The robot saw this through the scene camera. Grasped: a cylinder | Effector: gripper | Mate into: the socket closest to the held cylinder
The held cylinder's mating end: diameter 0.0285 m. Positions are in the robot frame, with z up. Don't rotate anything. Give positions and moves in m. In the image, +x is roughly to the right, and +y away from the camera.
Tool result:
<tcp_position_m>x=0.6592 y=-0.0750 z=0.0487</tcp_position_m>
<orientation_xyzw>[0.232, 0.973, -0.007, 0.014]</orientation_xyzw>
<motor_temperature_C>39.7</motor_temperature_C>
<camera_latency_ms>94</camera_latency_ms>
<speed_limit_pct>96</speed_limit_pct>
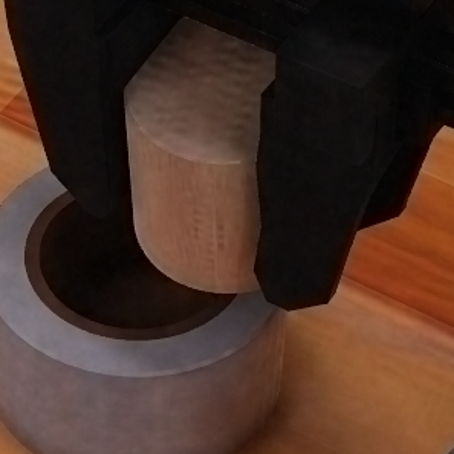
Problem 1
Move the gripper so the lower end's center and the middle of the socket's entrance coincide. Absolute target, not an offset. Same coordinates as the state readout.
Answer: x=0.6449 y=-0.0682 z=0.0315

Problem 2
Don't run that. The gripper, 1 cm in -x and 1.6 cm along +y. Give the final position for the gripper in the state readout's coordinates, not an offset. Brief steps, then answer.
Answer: Now at x=0.6592 y=-0.0750 z=0.0487
Move by x=-0.0100 y=0.0160 z=0.0000
x: 0.6592 - 0.0100 = 0.6492
y: -0.0750 + 0.0160 = -0.0590
z: 0.0487 + 0.0000 = 0.0487
Answer: x=0.6492 y=-0.0590 z=0.0487
